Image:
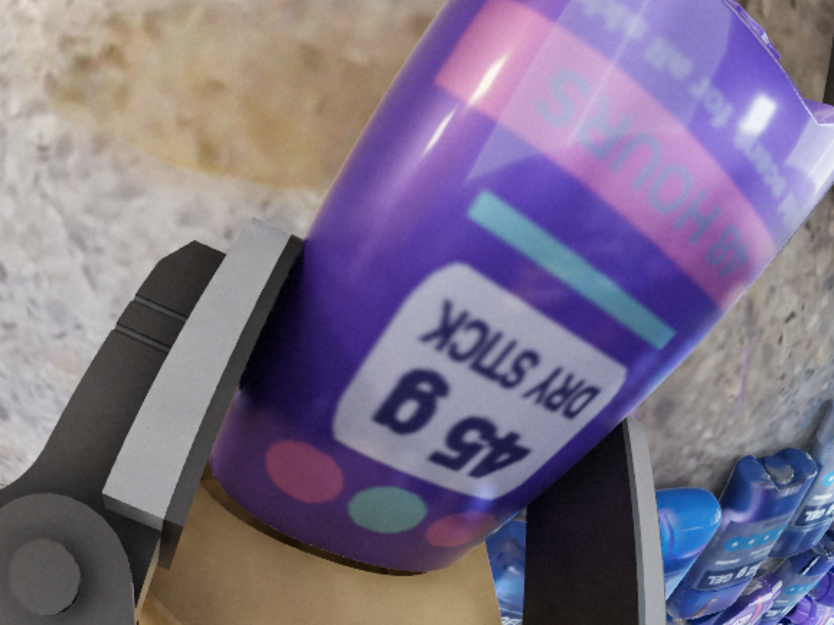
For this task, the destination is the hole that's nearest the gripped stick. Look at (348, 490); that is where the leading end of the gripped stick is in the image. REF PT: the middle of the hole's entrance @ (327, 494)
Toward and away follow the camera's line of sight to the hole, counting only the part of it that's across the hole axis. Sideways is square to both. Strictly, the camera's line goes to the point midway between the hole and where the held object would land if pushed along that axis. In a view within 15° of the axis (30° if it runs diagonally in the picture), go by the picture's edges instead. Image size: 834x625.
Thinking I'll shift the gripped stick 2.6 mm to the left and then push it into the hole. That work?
Not yet. Tilt the gripped stick's tail end 6° further from the camera, pivoting on its leading end. Then make that move, and slide it straight in.

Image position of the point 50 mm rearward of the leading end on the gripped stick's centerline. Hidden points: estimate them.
(527, 268)

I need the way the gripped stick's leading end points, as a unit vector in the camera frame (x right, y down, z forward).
[-0.50, 0.65, 0.57]

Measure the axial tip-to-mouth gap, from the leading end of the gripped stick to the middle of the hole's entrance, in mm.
4.0 mm

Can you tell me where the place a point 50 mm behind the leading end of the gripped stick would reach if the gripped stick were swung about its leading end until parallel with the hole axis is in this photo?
(531, 264)

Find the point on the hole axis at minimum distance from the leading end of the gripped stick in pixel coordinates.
(337, 481)

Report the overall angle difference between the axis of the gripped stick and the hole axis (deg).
6°
